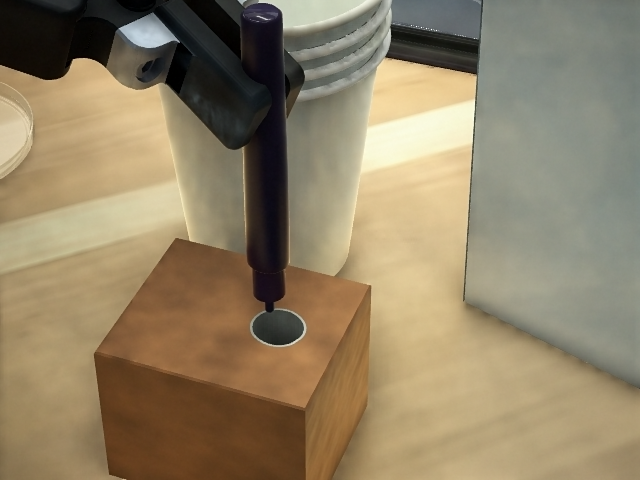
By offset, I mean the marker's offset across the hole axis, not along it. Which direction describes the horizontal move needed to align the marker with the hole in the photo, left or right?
Right
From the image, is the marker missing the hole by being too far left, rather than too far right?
Yes
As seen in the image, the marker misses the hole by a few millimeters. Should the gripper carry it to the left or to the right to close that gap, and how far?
To the right, 2.3 mm
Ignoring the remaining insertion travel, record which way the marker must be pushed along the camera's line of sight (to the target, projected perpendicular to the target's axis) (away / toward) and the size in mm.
Toward, 5.2 mm
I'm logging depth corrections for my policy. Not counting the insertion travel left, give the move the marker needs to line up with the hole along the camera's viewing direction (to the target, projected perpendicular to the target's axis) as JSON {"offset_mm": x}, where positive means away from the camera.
{"offset_mm": -5.2}
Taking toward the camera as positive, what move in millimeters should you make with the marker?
5.2 mm
